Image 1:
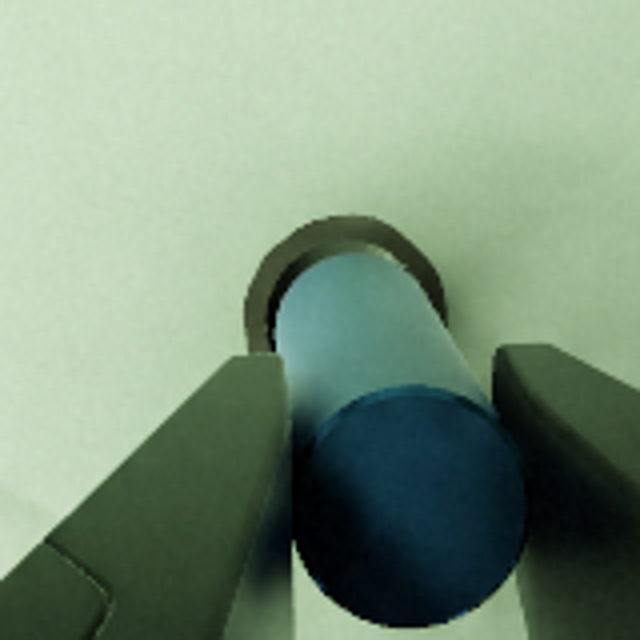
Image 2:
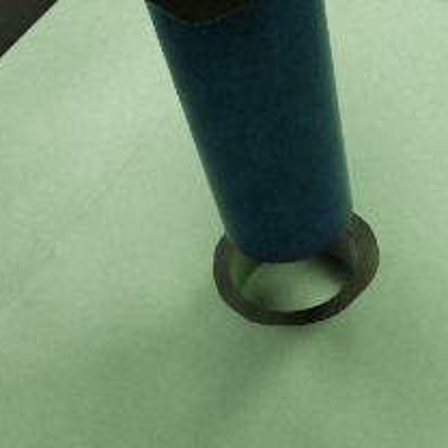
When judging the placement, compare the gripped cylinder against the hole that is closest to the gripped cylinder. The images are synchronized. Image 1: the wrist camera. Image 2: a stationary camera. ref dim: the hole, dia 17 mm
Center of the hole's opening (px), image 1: (345,321)
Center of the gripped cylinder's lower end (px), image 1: (354,331)
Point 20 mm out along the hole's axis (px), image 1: (361,362)
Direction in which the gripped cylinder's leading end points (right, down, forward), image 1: [-0.05, 0.01, 1.00]
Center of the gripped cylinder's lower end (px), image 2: (288,215)
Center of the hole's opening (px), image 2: (292,258)
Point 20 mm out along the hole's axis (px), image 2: (269,138)
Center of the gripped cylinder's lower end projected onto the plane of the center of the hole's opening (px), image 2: (296,259)
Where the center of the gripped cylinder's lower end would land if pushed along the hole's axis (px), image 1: (348,316)
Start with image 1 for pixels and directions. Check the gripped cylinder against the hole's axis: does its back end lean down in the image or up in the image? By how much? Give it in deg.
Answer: Down, 2°
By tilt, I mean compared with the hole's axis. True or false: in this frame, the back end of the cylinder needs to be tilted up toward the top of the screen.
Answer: True
